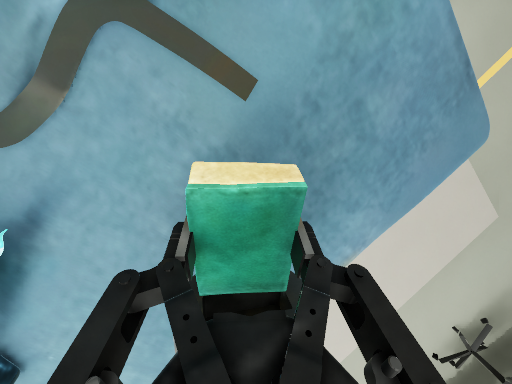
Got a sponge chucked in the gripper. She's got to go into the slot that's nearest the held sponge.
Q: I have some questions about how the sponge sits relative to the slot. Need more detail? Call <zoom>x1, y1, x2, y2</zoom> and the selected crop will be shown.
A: <zoom>80, 74, 390, 384</zoom>
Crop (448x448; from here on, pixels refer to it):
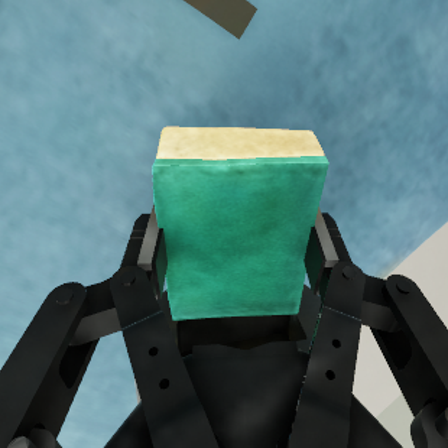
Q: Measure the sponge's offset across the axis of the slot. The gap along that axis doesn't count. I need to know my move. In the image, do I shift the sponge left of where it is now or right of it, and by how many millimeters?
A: Right of it, 3.8 mm
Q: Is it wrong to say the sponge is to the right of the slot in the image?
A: Yes
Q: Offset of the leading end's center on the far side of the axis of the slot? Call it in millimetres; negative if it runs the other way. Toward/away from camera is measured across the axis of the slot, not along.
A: 8.6
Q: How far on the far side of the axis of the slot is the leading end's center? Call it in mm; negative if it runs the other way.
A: 8.6
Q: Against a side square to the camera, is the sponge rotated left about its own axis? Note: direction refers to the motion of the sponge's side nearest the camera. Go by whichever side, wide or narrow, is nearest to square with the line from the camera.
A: No
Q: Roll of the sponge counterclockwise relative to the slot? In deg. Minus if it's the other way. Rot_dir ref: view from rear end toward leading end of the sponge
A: -9
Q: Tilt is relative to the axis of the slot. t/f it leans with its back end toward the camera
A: true
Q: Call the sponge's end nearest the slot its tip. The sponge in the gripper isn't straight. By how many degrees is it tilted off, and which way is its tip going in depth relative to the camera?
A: 13°, tip away from the camera
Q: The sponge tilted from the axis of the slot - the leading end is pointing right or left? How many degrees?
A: 0°
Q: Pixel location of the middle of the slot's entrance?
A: [240, 328]
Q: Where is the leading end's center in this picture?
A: [234, 297]
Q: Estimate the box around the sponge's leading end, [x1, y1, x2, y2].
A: [171, 275, 297, 322]
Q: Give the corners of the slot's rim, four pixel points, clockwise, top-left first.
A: [176, 319], [290, 301], [307, 339], [178, 363]
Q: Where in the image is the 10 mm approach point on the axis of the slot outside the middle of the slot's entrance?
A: [241, 315]
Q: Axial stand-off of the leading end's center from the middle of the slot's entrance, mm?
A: 14.6 mm
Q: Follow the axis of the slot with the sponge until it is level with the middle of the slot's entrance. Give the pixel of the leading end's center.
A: [234, 316]
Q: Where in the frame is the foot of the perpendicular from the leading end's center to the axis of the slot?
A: [241, 308]
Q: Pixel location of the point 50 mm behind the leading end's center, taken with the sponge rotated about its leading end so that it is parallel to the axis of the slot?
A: [236, 220]
